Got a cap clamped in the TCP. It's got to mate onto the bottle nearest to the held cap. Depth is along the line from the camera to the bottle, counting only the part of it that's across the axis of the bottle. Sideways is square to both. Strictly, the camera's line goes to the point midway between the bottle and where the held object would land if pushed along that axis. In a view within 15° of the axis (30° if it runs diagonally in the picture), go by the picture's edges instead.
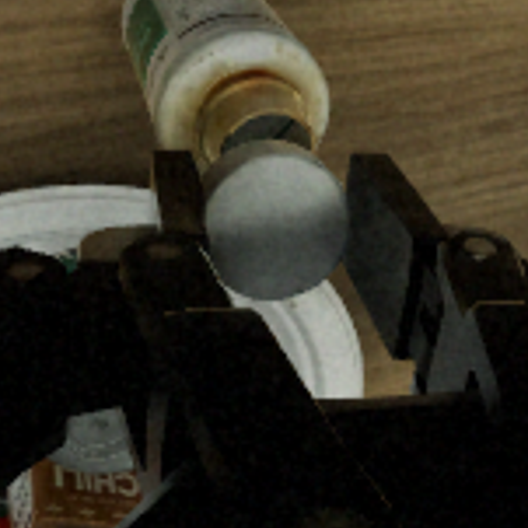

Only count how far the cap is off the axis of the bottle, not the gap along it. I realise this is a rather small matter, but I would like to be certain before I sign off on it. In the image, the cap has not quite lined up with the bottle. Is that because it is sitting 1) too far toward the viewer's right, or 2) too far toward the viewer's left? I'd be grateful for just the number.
2

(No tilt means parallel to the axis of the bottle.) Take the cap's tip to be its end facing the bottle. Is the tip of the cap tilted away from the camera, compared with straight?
Yes

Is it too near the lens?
Yes
